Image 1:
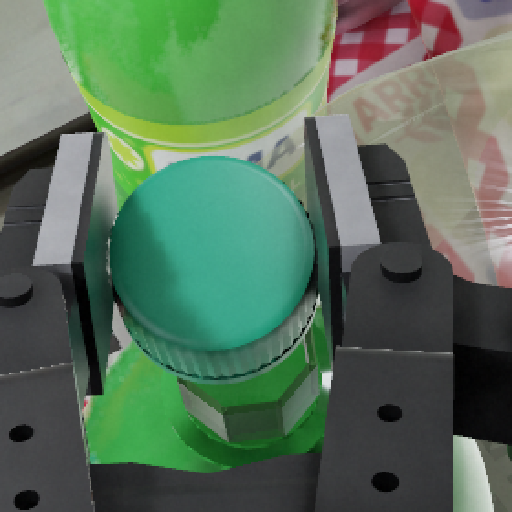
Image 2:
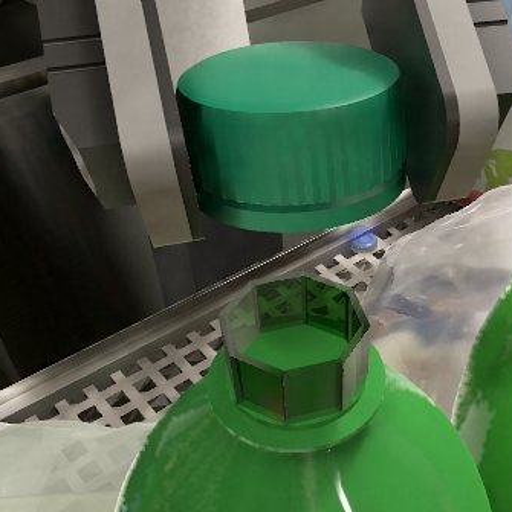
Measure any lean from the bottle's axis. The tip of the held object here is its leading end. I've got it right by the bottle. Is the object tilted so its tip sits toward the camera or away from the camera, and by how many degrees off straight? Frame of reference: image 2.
Tip toward the camera, 9°
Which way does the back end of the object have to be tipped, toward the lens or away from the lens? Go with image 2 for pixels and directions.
Toward the lens
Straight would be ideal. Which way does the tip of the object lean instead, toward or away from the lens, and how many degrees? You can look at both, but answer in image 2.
Toward the lens, 9°
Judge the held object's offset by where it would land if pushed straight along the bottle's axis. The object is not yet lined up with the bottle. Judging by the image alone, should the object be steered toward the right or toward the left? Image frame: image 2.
Toward the left
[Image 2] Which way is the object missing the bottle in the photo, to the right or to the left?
It's missing it to the right.
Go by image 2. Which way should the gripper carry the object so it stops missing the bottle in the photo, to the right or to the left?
It should carry it to the left.
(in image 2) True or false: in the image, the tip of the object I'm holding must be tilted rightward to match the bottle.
False
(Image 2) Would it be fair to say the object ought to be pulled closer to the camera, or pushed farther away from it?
pulled
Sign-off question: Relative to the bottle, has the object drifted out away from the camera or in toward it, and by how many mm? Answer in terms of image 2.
Out away from the camera, 2.4 mm
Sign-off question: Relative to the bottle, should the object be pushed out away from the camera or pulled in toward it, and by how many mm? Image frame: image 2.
In toward the camera, 2.4 mm
